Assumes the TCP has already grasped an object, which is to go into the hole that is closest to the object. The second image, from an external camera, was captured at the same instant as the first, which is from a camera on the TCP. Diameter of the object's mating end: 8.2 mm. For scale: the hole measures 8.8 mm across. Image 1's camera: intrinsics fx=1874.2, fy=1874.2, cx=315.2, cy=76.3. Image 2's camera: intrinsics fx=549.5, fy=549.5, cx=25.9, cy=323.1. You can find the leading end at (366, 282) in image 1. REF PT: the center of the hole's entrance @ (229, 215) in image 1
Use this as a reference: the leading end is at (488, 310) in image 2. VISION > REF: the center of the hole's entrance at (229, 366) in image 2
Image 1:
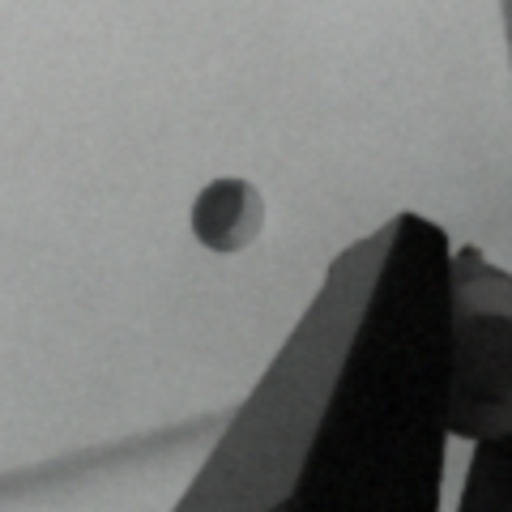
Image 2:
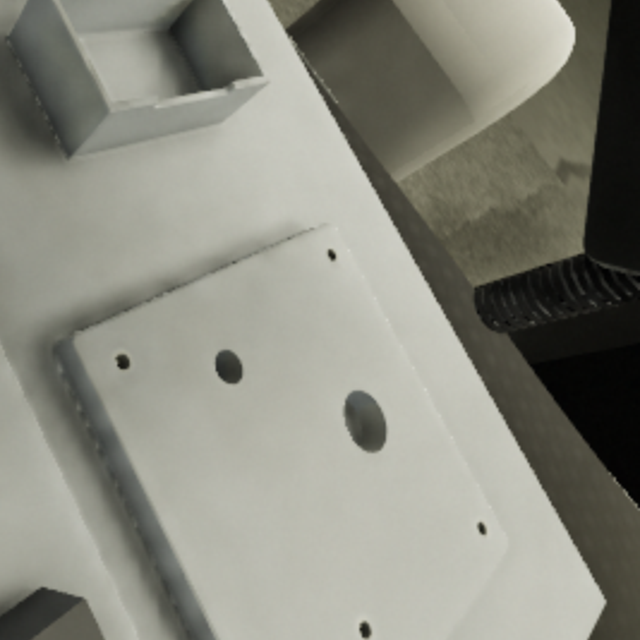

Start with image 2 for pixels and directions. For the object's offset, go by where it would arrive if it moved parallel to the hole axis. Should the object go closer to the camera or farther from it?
Closer
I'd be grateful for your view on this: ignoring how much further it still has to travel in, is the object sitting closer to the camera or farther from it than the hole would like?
farther
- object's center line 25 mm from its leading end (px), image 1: (476, 349)
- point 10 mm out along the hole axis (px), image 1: (252, 230)
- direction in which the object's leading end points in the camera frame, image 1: [-0.32, -0.11, 0.94]
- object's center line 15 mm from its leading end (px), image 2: (608, 277)
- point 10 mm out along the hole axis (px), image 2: (260, 357)
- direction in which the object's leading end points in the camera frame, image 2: [-0.41, 0.30, 0.86]
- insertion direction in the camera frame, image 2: [-0.41, 0.29, 0.86]
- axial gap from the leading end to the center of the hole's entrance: 55 mm
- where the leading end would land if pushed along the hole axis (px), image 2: (240, 379)
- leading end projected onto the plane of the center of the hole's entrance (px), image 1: (211, 185)
